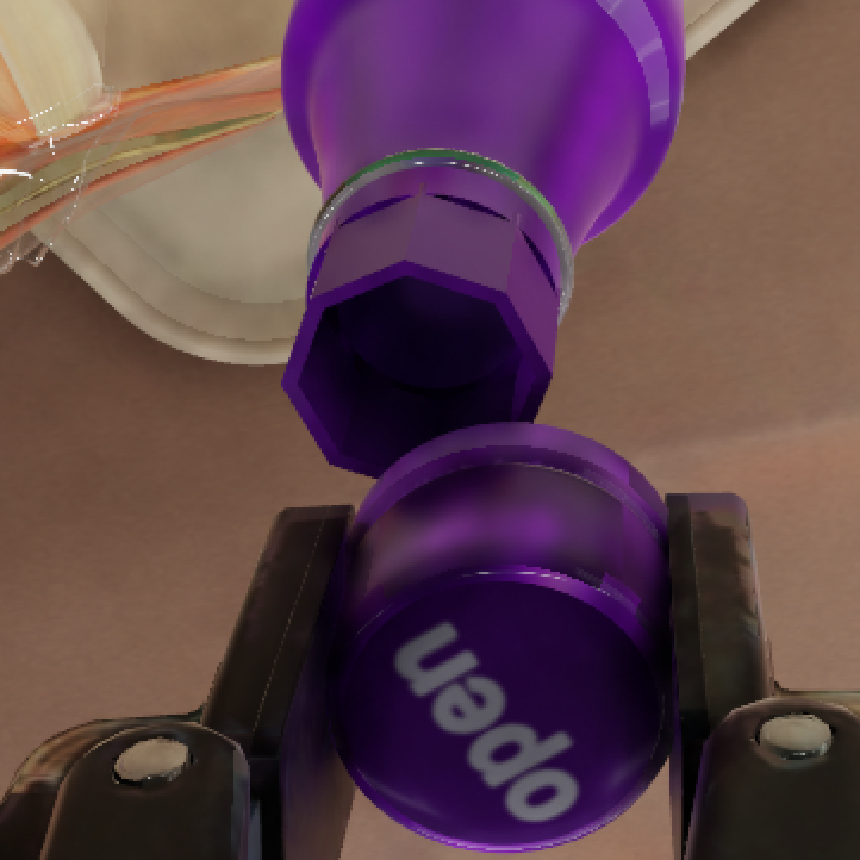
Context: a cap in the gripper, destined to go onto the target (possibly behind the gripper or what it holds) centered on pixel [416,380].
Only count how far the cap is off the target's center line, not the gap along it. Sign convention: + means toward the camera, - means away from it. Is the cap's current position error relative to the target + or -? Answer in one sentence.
The error is -.
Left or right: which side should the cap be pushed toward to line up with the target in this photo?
left
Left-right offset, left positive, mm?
-11.1 mm
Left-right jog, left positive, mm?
11.1 mm
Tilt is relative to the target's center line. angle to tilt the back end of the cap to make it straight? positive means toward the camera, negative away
-3°
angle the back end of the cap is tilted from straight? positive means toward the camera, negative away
+3°
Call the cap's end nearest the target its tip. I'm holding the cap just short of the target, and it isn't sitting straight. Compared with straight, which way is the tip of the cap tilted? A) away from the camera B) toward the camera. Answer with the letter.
A
